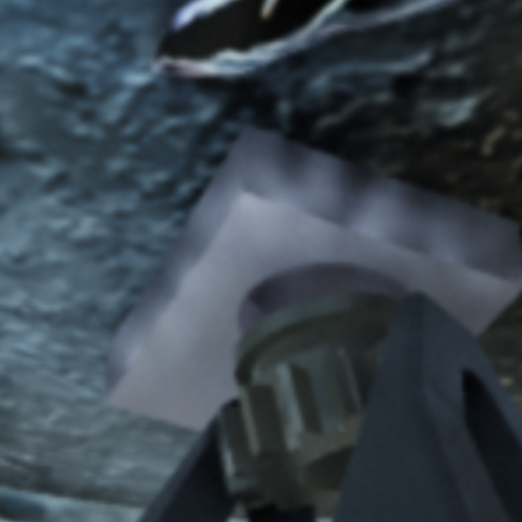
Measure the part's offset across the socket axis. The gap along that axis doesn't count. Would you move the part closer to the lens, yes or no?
No
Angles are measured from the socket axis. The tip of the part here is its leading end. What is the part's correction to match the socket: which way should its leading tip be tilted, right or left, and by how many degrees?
Right, 12 degrees
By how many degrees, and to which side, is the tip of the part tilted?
12° to the left
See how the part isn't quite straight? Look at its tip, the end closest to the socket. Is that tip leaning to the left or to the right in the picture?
Left
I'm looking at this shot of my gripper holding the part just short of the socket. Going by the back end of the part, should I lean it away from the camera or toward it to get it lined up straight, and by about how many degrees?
Toward the camera, 9°
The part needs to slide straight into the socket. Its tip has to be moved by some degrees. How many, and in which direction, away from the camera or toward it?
9 degrees, away from the camera.
